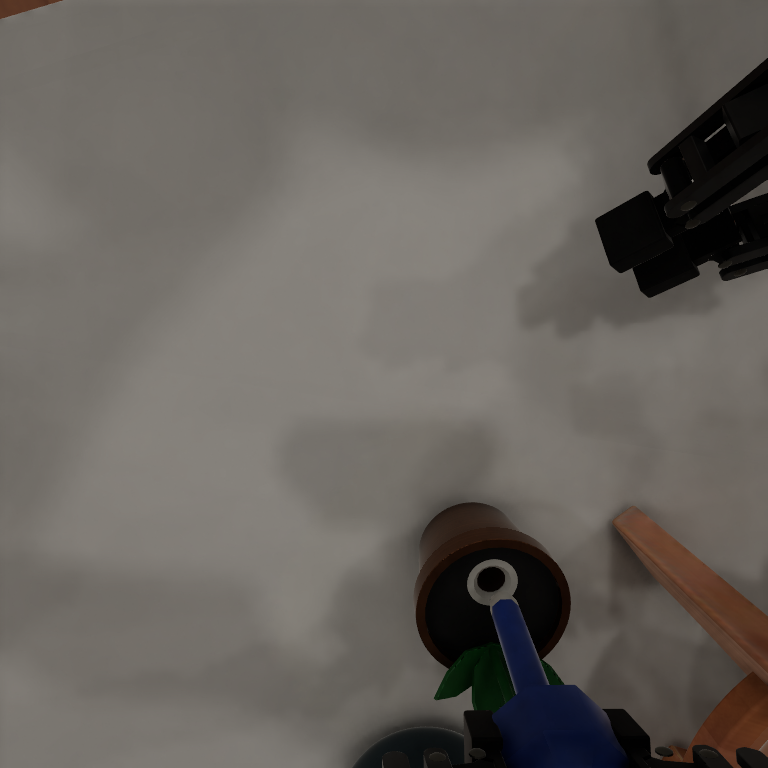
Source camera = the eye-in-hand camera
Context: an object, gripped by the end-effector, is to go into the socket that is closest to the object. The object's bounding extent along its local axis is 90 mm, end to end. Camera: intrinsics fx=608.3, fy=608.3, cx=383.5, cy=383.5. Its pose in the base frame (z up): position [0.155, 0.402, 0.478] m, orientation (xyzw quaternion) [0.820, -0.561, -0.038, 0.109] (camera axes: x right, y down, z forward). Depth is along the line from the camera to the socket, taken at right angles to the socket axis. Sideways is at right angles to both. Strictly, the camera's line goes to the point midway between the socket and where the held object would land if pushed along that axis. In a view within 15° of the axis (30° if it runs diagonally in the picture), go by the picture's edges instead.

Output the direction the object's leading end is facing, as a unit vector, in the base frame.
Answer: [0.02, -0.05, -1.00]
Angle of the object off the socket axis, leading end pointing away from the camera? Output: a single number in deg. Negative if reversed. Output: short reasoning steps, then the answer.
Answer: If it were straight, the object would be seen about 35° from end-on
It's seen about 34° from end-on
Its tail end leans 35 - 34 = 1° towards the camera, so its leading end points away from the camera
Final answer: 1
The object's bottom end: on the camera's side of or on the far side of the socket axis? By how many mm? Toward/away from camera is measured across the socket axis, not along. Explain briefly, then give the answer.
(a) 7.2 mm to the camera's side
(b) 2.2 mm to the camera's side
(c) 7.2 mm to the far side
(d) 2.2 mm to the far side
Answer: Leading end at (501, 600), socket at (492, 582)
Gap along the axis ≈ 24.2 mm
Pushed straight in, it lands at (487, 568)
Its miss has a component of 15.1 px towards the camera
Scale that way ≈ 2.09 px/mm
Offset = 15.1 / 2.09 = 7.2 mm
Final answer: a
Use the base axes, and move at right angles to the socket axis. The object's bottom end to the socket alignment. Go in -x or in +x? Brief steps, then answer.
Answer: Move right ≈ -0.6 mm, along [0.71, -0.71, 0.00]
Move away from the camera ≈ 7.3 mm, along [-0.71, -0.71, 0.00]
x: -0.6 × 0.71 + 7.3 × -0.71 = -5.6 mm
Final answer: -x
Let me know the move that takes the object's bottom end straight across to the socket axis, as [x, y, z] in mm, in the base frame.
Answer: [-5.5, -4.7, 0.0]
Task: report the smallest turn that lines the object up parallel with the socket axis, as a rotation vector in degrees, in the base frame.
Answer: [3, 1, 0]
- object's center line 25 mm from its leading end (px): (516, 641)
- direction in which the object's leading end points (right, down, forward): [-0.01, -0.22, 0.97]
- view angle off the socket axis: 33 degrees
